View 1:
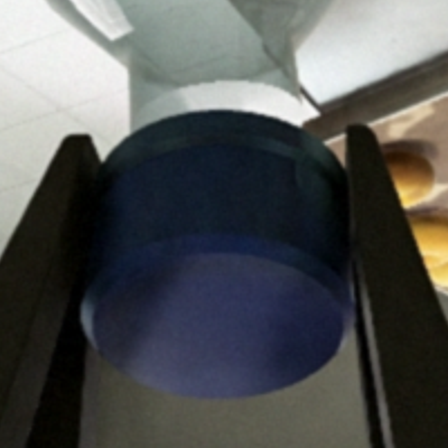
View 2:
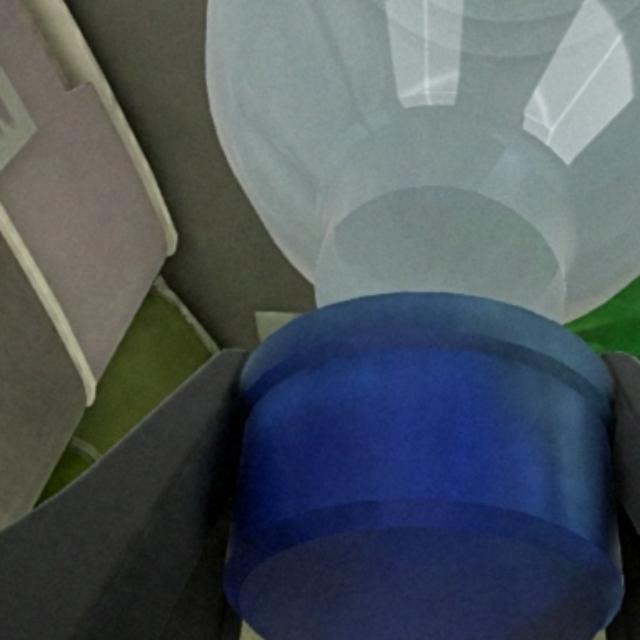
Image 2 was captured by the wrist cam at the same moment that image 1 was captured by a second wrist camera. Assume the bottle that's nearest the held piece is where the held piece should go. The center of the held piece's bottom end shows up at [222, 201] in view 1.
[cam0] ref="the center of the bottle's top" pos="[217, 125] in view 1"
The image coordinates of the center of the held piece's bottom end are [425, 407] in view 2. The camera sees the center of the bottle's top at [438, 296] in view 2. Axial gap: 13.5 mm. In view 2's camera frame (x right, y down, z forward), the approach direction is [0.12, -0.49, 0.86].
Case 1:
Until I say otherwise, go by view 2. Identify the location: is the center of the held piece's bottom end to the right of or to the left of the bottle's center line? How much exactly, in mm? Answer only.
right, 0.4 mm
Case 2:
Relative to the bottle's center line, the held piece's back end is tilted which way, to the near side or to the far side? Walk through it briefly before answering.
If it were straight, the held piece would be seen about 40° from end-on
It's seen about 57° from end-on
Its back end leans 57 - 40 = 17° to the far side, so its leading end points to the near side
=> far side
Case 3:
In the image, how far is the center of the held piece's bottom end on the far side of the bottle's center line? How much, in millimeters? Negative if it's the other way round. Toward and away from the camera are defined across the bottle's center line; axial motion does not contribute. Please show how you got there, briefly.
View 2: leading end at [425, 407], bottle at [438, 296]
View 1: leading end at [222, 201], bottle at [217, 125]
Let g be the gap along the axis, d the offset away from view 2's camera, and s the offset to the right in view 2
s ≈ 0.4 mm
In view 2 it looks 10.6 mm out along the axis: 0.57 g + 0.82 d = 10.6
In view 1 it looks 10.4 mm out along the axis: 0.89 g - 0.46 d - 0.03 s = 10.4
Solving: g = 13.5 mm, d = 3.5 mm
=> 3.5
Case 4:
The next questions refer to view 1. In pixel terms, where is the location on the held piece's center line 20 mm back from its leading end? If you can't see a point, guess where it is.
[218, 331]
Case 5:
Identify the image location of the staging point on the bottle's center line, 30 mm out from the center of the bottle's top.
[236, 330]
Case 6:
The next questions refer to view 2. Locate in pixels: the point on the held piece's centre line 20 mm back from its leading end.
[421, 613]
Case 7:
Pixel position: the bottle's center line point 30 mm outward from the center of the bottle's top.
[405, 505]
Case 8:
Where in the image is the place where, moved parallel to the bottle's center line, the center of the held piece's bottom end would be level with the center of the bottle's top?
[438, 324]
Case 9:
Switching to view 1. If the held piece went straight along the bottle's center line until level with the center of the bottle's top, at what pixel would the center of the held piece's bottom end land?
[215, 114]
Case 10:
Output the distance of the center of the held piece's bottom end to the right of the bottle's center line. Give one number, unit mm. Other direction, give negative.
-0.3
